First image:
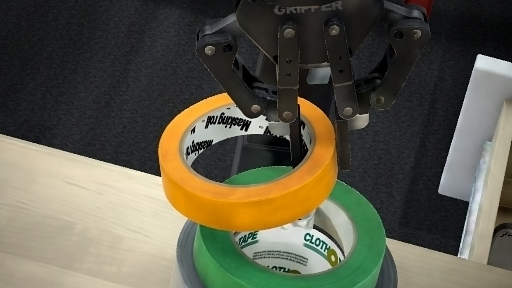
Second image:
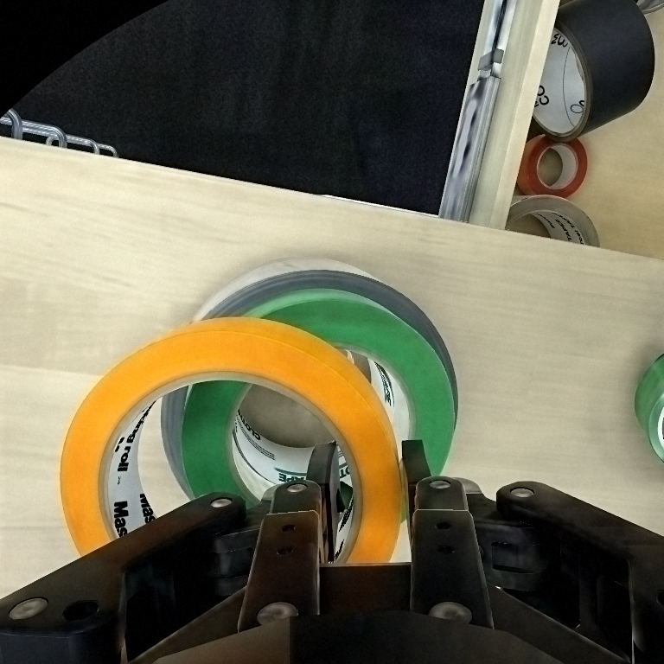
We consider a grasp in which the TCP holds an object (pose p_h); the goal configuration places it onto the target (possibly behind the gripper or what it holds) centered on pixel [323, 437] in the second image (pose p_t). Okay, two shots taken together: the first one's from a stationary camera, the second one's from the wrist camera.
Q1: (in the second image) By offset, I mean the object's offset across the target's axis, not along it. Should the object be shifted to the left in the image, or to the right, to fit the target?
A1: It should be shifted to the right.

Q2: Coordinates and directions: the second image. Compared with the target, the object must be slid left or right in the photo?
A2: Right

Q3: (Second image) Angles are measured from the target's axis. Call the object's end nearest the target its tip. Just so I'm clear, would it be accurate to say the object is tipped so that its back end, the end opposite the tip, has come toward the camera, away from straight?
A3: Yes

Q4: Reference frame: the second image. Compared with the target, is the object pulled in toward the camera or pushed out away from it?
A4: Pulled in

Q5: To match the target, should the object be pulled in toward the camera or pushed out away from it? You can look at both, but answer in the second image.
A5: Pushed out

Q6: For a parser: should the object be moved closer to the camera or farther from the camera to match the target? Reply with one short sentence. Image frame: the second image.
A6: It should be moved farther from the camera.

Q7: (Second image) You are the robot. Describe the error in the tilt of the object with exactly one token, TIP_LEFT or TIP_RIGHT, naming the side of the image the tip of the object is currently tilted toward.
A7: TIP_RIGHT

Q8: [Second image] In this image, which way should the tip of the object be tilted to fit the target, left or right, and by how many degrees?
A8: Left, 12.5 degrees

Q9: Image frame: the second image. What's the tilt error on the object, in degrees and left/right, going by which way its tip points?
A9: 12.5° right
